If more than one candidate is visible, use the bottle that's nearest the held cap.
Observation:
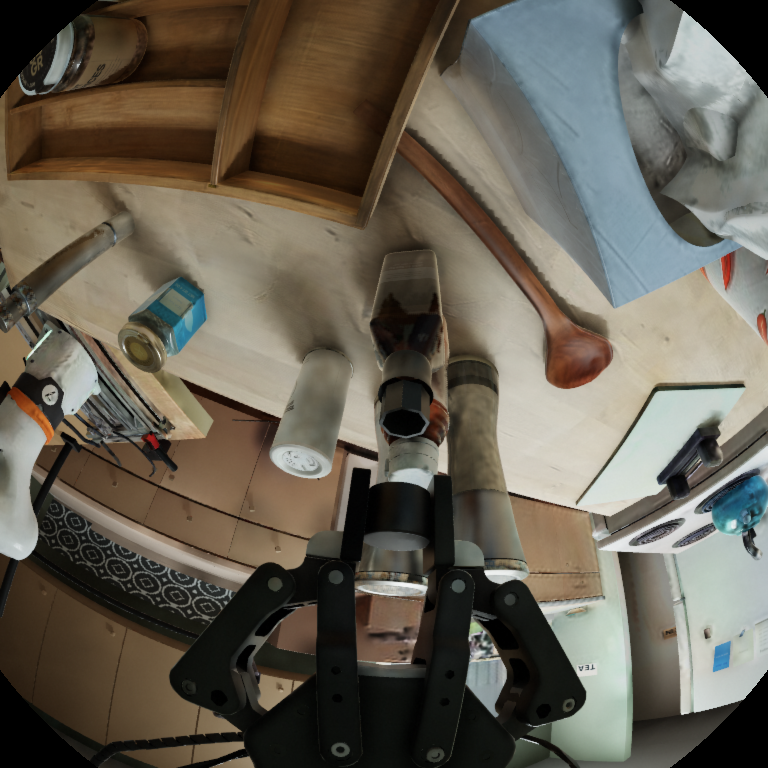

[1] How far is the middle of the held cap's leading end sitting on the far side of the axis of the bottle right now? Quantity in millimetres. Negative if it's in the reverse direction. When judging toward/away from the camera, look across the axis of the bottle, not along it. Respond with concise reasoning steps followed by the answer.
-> Leading end at [399, 495], bottle at [403, 423]
Gap along the axis ≈ 28.5 mm
Pushed straight on, it lands at [403, 439]
Its miss has a component of 16.2 px to the far side
Scale that way ≈ 1.35 px/mm
Offset = 16.2 / 1.35 = 12.0 mm
Answer: +12.0
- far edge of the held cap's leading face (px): [398, 507]
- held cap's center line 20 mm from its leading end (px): [395, 541]
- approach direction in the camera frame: [0.09, -0.71, 0.70]
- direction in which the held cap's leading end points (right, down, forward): [0.09, -0.72, 0.69]
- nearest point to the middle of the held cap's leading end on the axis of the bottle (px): [399, 482]
